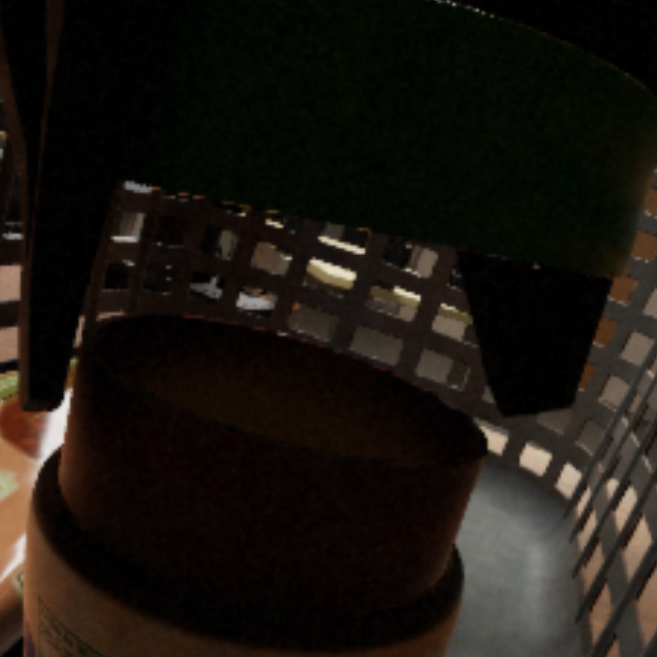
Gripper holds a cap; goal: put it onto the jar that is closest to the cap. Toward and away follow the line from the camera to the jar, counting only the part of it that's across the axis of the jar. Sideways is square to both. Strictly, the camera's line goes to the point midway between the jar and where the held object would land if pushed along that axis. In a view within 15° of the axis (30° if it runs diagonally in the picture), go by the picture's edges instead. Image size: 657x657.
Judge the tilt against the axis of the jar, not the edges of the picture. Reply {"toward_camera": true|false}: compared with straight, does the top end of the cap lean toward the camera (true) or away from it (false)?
{"toward_camera": true}
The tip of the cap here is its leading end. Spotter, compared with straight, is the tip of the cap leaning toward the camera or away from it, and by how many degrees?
Away from the camera, 3°
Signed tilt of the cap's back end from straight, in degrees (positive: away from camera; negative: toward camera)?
-3°
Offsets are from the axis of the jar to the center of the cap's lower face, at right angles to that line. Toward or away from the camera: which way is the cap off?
Toward the camera
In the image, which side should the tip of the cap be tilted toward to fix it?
Left
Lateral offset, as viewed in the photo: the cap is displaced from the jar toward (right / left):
Right
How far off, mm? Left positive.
-3.1 mm
